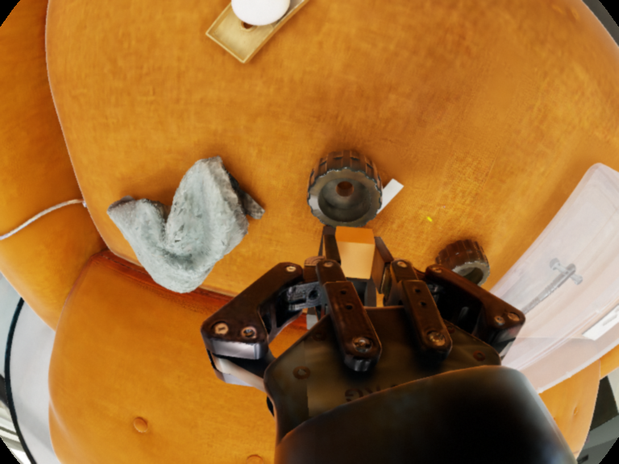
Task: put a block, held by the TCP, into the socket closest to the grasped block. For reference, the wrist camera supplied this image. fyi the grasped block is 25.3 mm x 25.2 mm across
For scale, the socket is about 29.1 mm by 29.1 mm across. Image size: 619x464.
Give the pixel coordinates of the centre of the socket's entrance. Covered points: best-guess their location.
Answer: (347, 295)

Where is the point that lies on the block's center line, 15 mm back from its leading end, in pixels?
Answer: (353, 248)

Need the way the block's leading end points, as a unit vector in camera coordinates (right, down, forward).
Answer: [-0.03, 0.92, 0.39]

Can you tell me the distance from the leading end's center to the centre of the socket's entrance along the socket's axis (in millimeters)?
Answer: 23

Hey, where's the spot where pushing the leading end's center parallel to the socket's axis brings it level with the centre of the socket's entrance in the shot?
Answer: (347, 288)

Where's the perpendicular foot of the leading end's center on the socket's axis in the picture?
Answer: (351, 274)

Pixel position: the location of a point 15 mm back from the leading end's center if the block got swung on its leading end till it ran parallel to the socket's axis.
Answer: (353, 251)

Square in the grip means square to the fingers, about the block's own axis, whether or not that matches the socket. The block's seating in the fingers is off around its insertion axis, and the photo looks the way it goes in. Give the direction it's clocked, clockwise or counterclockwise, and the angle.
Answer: clockwise, 9°

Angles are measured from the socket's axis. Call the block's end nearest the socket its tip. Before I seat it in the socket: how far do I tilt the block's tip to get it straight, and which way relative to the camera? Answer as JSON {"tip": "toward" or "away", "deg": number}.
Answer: {"tip": "away", "deg": 15}

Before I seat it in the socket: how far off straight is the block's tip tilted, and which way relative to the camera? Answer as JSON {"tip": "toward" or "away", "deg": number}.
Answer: {"tip": "toward", "deg": 15}

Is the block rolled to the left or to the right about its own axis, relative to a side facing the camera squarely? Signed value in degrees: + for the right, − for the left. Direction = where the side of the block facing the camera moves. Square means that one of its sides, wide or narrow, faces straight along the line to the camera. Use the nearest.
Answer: 3

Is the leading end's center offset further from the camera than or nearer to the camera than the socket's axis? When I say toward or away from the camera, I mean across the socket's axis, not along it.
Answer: Further

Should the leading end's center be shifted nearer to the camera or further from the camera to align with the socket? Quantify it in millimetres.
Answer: 6 mm nearer

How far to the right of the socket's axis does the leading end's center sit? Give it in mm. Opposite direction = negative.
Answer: -1
